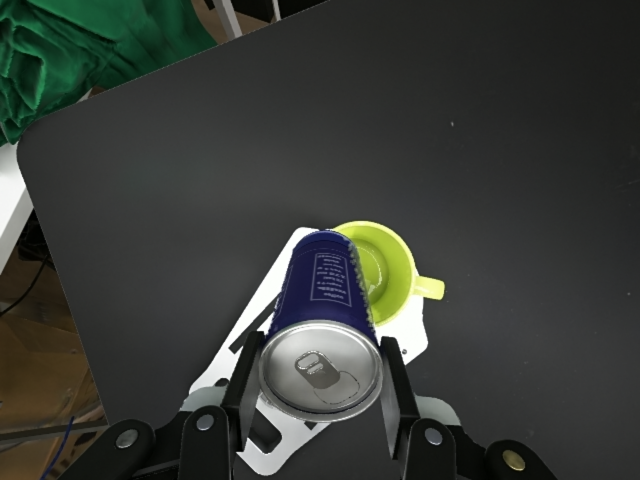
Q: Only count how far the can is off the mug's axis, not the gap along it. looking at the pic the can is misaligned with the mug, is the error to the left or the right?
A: to the left
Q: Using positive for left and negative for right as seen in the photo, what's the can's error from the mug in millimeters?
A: +29 mm
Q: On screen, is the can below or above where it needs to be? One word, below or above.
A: above
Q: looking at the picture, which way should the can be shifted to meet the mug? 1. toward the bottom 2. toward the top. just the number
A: 1
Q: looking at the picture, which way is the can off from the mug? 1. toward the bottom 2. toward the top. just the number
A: 2
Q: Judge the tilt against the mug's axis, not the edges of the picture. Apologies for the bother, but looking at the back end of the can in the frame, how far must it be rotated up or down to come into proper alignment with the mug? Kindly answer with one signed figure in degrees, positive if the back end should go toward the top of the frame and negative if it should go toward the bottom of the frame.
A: +27°
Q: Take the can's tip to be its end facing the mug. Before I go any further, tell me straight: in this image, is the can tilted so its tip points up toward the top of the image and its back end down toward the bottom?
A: Yes
